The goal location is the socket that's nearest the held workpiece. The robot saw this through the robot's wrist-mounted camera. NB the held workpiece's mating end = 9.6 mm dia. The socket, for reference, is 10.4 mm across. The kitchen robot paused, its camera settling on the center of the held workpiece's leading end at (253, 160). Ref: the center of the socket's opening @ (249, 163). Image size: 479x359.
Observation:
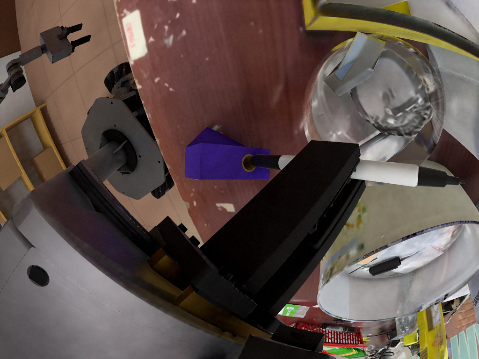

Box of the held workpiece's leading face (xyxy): [248, 155, 257, 165]
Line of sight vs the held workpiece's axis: 41.9°
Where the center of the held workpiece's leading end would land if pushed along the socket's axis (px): (252, 160)
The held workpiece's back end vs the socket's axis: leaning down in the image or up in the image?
Down
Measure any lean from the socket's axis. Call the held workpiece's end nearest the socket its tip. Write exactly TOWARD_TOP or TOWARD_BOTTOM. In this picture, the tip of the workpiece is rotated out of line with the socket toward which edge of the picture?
TOWARD_TOP
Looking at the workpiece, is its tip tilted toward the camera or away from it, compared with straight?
toward
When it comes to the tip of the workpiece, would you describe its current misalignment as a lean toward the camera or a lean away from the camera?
Toward
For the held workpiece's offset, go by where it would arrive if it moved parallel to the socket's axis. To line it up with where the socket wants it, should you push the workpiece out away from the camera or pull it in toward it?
Pull in
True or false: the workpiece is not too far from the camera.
False
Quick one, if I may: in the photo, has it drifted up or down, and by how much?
Up, 1.7 mm
